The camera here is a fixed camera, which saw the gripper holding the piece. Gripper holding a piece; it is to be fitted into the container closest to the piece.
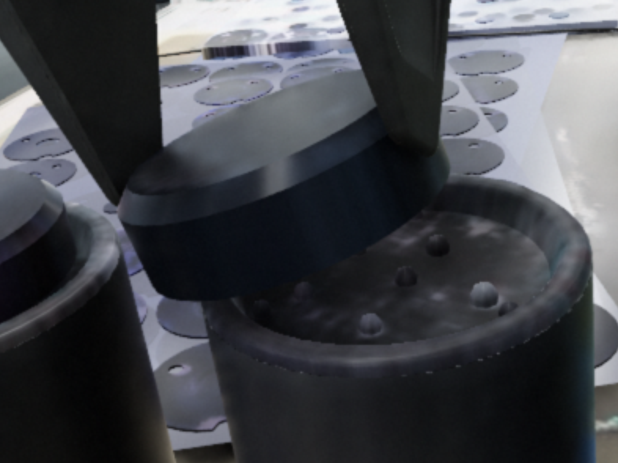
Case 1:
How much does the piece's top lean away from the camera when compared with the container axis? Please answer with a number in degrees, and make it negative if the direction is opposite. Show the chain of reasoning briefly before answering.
Lower end at [298, 215]
10 mm back along its center line: [278, 166]
If it were straight, that would be at [290, 164]
The difference has a component of 1.8 px farther from the camera
At about 2.08 px/mm, that's 1.8 / 2.08 = 0.9 mm
Its top leans asin(0.9 / 10) = 5° that way, so its lower end points closer to the camera
So: 5
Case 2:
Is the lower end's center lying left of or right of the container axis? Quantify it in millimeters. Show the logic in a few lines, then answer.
Lower end at [298, 215], container at [390, 249]
Gap along the axis ≈ 8.7 mm
Pushed straight in, it lands at [305, 256]
Its miss has a component of 85.7 px left
Scale that way ≈ 5.36 px/mm
Offset = 85.7 / 5.36 = 16.0 mm
So: 16.0 mm left
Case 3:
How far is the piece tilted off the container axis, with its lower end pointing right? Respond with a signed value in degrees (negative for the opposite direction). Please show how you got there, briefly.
Lower end at [298, 215]
10 mm back along its center line: [278, 166]
If it were straight, that would be at [290, 164]
The difference has a component of 12.8 px left
At about 5.57 px/mm, that's 12.8 / 5.57 = 2.3 mm
Its top leans asin(2.3 / 10) = 13° that way, so its lower end points right
So: 13
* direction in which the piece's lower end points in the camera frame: [0.36, 0.87, 0.33]
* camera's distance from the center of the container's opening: 17.6 cm
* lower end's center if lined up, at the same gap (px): [385, 207]
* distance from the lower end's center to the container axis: 16.1 mm
